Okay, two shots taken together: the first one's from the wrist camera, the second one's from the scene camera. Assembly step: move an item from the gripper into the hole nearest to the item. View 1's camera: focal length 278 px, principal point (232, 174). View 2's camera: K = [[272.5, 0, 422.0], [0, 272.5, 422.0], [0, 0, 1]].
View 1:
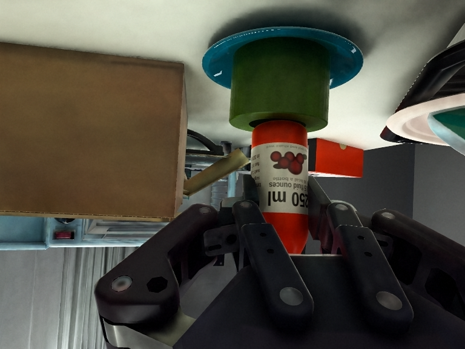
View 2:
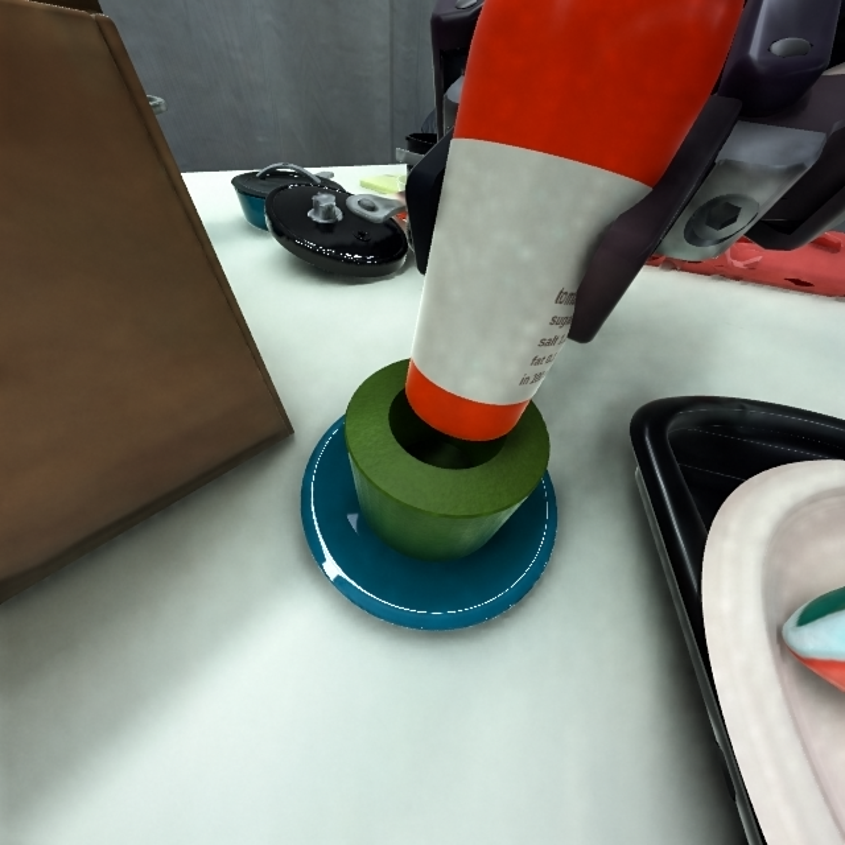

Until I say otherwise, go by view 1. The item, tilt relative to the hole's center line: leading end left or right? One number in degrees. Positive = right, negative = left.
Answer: -2
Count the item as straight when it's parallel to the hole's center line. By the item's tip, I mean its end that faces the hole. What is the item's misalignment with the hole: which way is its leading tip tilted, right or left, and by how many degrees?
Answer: Left, 2 degrees
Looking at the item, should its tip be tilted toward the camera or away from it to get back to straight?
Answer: toward
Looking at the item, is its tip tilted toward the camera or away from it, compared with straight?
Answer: away
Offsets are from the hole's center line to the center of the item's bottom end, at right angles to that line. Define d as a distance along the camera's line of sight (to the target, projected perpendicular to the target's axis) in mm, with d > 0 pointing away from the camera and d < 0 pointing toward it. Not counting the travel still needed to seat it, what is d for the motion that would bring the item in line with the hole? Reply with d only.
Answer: 3
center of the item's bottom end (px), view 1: (279, 128)
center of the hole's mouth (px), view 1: (277, 125)
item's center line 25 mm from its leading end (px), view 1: (278, 167)
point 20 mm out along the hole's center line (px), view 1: (275, 156)
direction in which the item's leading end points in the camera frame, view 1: [0.04, -0.98, 0.20]
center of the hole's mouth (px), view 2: (448, 417)
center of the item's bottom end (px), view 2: (459, 405)
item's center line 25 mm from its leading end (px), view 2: (489, 324)
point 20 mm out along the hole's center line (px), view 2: (461, 363)
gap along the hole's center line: 3 mm
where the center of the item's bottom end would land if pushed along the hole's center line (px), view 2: (457, 411)
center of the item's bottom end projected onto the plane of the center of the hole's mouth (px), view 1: (279, 124)
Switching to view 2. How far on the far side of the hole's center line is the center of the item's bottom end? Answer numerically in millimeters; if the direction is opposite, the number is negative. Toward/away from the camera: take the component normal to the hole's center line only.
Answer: 3
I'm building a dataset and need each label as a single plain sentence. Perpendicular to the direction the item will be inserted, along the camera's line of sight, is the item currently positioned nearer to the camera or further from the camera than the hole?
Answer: It is positioned further from the camera.
